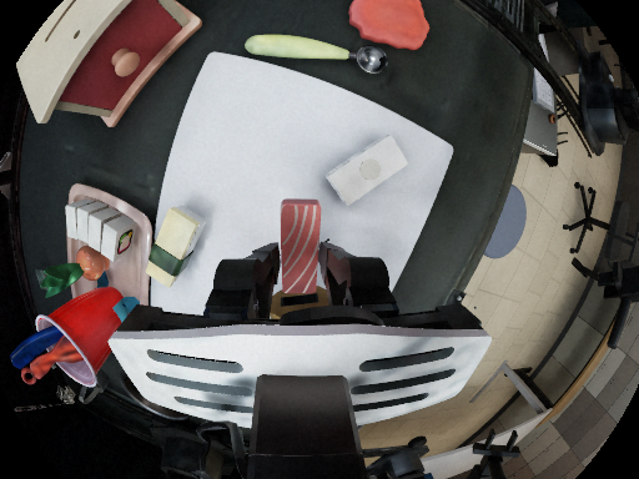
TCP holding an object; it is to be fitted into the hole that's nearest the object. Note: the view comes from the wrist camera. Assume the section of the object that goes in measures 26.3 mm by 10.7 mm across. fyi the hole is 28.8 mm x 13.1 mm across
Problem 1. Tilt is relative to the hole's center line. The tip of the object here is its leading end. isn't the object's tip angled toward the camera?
no
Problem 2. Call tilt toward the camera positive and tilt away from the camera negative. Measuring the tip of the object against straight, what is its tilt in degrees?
-12°
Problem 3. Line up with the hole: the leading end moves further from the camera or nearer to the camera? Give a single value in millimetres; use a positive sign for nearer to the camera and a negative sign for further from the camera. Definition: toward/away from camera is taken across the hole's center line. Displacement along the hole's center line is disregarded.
-5
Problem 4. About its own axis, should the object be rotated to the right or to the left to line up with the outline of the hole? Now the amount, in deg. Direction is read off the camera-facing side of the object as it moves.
Right, 1°
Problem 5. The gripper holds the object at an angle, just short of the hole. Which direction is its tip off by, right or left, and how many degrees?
Left, 7 degrees
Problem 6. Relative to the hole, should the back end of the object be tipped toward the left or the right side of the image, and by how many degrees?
Toward the left side, 7 degrees
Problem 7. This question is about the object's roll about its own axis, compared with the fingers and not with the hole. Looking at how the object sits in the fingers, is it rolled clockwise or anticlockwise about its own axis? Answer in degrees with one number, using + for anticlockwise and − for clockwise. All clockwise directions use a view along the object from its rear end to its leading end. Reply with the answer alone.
1
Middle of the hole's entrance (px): [299, 299]
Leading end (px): [299, 289]
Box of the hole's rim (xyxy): [282, 293, 316, 305]
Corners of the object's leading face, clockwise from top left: [284, 285], [313, 285], [314, 293], [283, 293]
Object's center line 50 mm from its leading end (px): [299, 235]
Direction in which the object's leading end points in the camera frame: [-0.06, 0.87, 0.49]
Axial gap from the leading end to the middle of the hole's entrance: 13 mm
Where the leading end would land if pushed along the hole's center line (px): [301, 302]
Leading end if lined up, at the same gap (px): [297, 286]
